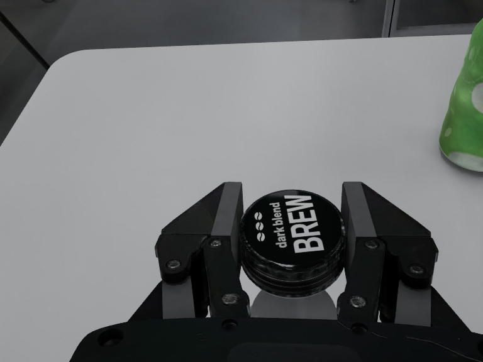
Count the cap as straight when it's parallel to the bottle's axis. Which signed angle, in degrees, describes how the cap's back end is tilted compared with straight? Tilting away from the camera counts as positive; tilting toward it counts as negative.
+4°
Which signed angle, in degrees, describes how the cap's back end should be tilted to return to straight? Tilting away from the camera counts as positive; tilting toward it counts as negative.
-4°
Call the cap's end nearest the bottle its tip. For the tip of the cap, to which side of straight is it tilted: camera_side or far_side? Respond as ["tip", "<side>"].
["tip", "camera_side"]
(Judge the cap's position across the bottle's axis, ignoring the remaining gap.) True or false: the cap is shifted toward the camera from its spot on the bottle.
False
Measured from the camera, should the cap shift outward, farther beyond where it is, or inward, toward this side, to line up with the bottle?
Inward
